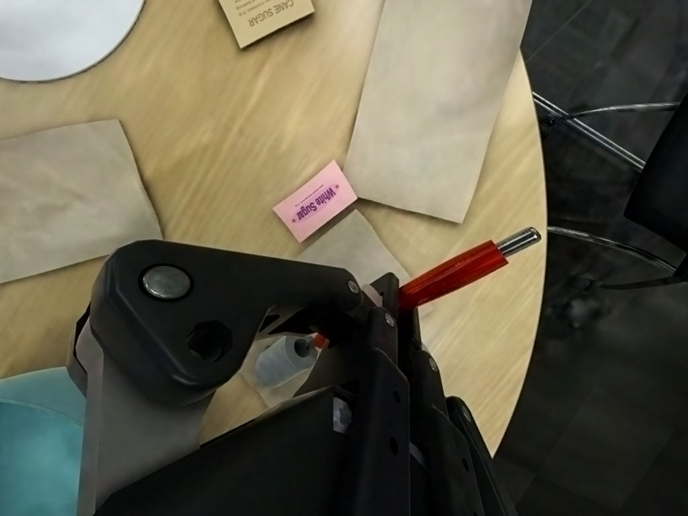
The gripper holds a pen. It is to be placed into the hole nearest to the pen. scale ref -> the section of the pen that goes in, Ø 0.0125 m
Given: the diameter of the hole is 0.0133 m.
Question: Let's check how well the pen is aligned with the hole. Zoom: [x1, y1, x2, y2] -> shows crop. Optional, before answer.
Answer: [270, 300, 370, 400]
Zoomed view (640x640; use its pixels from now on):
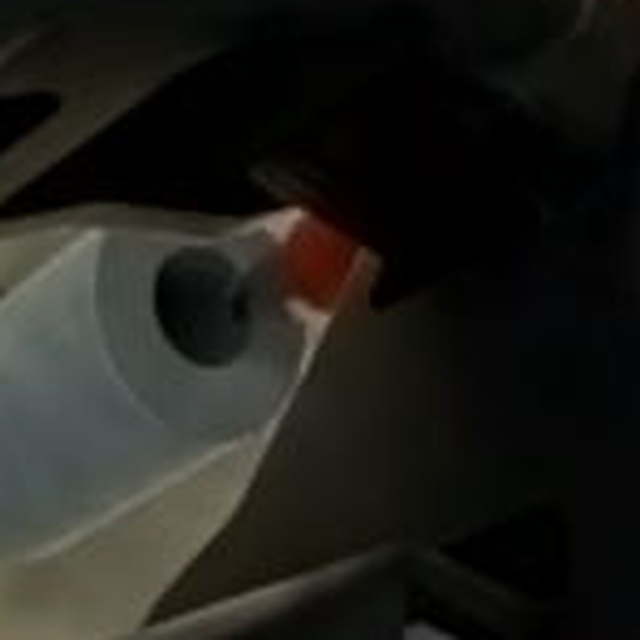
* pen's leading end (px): (237,306)
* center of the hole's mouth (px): (205,304)
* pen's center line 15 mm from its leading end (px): (324,263)
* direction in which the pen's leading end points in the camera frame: [-0.68, 0.51, 0.52]
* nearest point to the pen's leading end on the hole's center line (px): (227,289)
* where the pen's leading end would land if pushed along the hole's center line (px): (214,321)
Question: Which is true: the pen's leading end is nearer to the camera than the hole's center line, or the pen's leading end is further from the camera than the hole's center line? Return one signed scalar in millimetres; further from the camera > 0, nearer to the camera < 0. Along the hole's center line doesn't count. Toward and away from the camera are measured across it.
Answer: 0.0
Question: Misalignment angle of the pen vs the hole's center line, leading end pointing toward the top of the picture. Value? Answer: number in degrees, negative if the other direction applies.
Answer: 4
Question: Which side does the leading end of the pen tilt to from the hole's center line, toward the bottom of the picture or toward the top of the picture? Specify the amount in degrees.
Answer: up, 4°
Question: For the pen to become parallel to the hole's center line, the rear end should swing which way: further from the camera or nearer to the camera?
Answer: further
